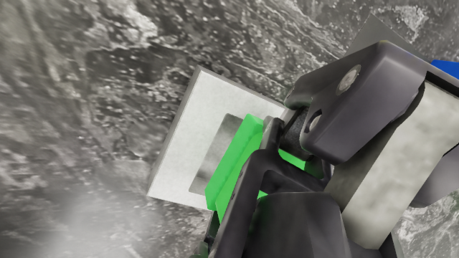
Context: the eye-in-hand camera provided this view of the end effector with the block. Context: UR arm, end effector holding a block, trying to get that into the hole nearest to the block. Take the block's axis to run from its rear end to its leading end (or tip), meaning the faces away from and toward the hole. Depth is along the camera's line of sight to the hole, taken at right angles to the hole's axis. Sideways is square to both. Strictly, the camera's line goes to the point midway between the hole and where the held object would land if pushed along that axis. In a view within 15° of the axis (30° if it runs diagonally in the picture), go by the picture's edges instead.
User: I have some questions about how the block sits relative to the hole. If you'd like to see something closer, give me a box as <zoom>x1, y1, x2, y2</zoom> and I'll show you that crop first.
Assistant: <zoom>170, 78, 350, 258</zoom>
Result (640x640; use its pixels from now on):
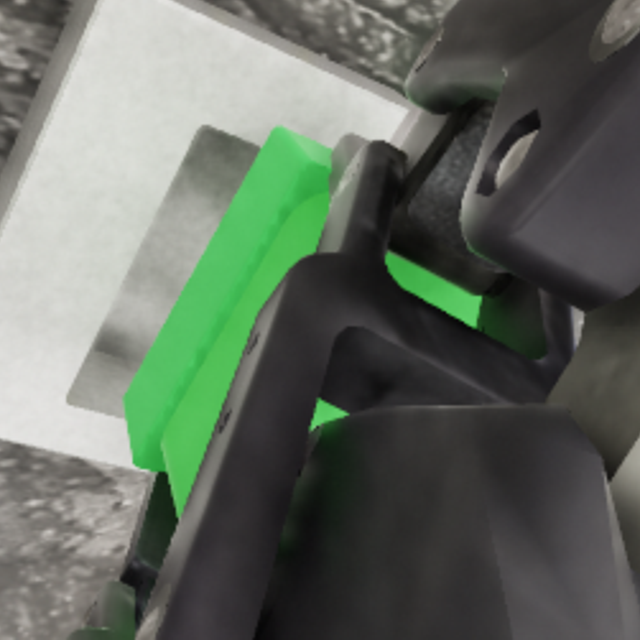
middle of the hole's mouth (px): x=203, y=295
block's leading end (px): x=263, y=295
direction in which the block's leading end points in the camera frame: [-0.21, -0.39, 0.90]
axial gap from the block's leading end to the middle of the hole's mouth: 7.3 mm
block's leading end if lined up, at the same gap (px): x=211, y=314
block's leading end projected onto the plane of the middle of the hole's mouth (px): x=254, y=277
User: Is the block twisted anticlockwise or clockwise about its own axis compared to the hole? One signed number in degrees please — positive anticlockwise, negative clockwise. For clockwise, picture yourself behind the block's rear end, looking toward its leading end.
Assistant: -1.6
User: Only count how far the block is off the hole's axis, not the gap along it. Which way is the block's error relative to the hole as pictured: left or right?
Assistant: Right
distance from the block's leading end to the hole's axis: 10.7 mm
